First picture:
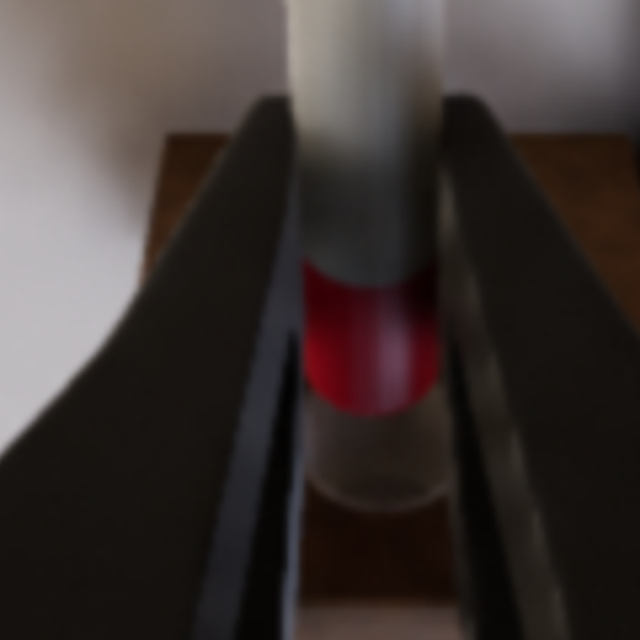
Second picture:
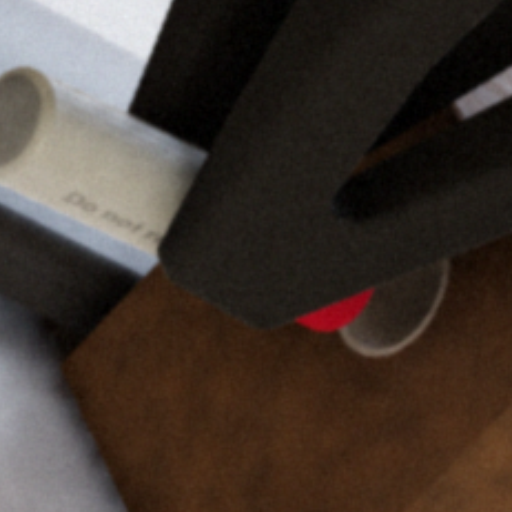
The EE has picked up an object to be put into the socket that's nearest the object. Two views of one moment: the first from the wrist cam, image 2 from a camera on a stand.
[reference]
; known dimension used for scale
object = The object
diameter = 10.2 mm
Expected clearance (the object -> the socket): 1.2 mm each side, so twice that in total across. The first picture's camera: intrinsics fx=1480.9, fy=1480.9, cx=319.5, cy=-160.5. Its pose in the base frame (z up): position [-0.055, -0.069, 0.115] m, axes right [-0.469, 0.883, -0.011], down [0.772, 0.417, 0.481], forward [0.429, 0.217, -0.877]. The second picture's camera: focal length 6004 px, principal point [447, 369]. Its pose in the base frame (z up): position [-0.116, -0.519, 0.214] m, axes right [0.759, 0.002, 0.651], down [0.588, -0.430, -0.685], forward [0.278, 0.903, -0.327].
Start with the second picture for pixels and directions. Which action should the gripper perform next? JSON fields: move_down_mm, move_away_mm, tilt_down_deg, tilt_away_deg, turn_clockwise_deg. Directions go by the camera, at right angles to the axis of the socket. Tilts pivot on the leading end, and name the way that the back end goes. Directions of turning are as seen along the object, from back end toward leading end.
{"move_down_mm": -1.7, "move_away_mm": 0.0, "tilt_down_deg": 0, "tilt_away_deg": 0, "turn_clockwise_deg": 0}
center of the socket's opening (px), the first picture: [382, 433]
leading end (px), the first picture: [372, 375]
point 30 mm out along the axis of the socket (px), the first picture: [379, 132]
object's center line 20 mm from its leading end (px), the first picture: [368, 178]
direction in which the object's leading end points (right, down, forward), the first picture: [0.03, 0.87, 0.49]
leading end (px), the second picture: [348, 283]
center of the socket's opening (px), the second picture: [391, 282]
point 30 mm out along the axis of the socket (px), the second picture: [163, 176]
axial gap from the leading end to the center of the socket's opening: 5 mm
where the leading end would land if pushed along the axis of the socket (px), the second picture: [383, 299]
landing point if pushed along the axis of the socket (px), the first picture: [372, 417]
